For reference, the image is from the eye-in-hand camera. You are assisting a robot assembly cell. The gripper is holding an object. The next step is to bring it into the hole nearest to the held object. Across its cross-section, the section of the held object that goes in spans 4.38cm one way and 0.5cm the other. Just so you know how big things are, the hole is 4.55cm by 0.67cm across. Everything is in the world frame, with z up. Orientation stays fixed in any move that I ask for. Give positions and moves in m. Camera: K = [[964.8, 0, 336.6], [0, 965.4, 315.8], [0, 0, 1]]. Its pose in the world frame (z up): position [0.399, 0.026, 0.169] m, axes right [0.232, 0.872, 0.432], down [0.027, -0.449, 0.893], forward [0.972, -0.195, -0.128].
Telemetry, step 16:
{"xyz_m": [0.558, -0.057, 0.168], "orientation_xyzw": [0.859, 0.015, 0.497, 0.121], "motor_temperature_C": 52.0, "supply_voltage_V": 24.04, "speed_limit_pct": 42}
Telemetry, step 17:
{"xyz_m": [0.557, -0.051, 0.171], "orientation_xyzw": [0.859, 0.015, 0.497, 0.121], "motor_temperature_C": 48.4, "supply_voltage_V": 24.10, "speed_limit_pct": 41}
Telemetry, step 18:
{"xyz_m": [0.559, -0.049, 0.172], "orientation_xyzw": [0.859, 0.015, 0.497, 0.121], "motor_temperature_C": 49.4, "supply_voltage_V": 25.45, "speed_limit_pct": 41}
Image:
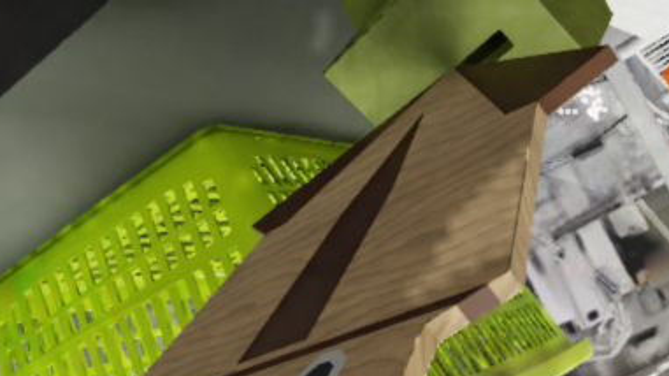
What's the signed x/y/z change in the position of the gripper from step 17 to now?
[0.002, 0.002, 0.001]

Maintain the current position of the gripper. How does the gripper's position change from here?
[0.000, 0.000, 0.000]

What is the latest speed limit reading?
41%

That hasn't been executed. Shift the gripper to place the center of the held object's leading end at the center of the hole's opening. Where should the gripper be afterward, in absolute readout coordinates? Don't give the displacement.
[0.563, -0.050, 0.172]
